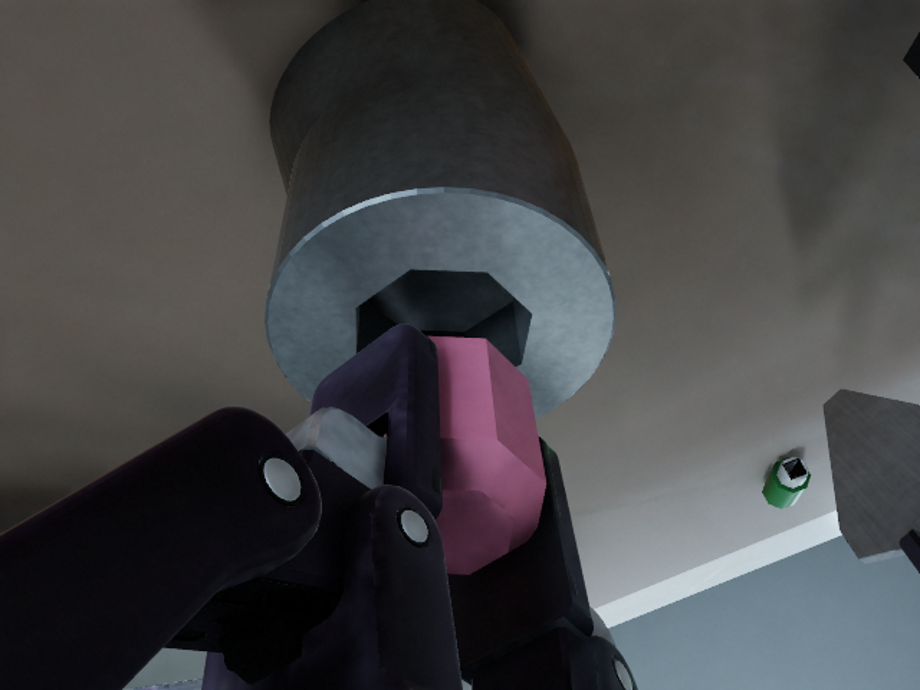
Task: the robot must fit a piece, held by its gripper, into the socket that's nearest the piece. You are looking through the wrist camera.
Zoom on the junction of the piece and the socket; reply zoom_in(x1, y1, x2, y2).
zoom_in(200, 190, 650, 640)
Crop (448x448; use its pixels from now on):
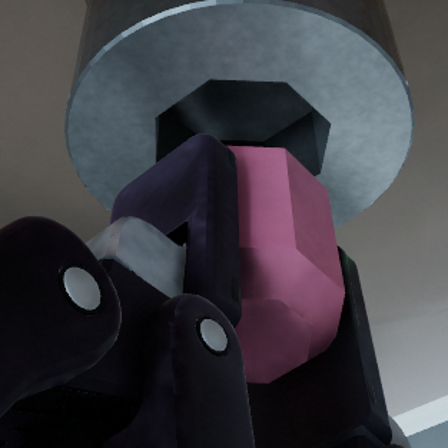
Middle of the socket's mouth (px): (241, 146)
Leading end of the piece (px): (244, 210)
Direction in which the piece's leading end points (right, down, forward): [-0.04, -0.58, 0.81]
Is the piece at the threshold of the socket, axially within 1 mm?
No
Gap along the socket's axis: 12.9 mm
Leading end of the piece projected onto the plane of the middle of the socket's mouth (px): (242, 158)
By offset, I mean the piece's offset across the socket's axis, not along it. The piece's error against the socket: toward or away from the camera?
Away
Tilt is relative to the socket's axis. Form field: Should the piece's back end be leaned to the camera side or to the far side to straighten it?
The back end should be leaned 9.9° to the far side.
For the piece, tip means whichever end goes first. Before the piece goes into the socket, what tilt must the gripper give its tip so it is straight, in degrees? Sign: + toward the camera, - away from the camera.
+9.9°
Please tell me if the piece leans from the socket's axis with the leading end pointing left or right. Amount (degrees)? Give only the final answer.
Right, 0.5 deg
